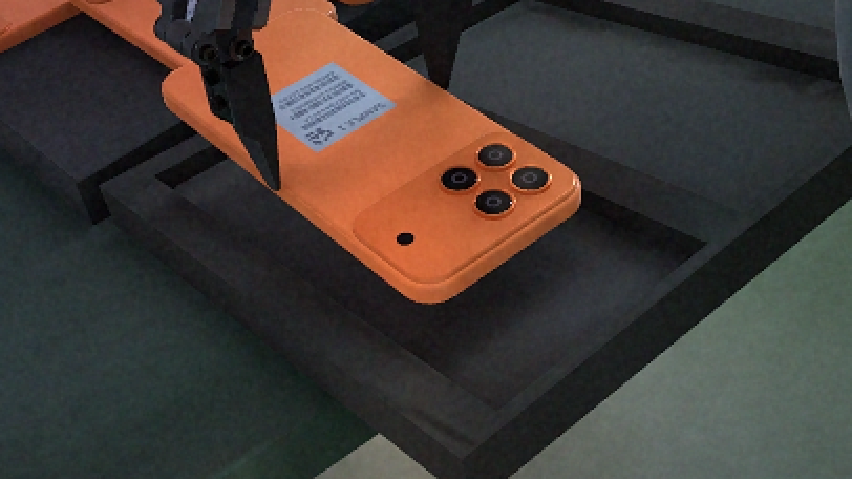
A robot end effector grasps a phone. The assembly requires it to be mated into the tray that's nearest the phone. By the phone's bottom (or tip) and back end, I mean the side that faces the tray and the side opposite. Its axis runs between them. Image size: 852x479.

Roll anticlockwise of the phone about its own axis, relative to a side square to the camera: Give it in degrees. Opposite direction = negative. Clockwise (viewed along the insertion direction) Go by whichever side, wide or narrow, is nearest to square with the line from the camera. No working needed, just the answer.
35
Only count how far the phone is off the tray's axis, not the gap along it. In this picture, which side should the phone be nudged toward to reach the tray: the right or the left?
It should be nudged toward the right.
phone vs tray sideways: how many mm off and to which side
8.3 mm, left
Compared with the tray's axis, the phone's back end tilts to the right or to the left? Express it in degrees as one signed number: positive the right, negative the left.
6
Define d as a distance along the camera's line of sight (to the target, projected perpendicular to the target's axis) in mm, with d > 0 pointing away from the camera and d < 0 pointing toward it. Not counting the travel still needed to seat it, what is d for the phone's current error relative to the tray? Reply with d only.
8.8
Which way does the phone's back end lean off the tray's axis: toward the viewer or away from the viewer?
toward
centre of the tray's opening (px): (399, 211)
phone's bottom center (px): (360, 148)
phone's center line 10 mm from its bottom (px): (357, 127)
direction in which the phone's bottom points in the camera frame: [0.07, 0.69, 0.72]
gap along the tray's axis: 25.1 mm
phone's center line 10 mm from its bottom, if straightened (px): (354, 125)
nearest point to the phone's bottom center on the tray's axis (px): (385, 154)
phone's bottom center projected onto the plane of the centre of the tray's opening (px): (375, 204)
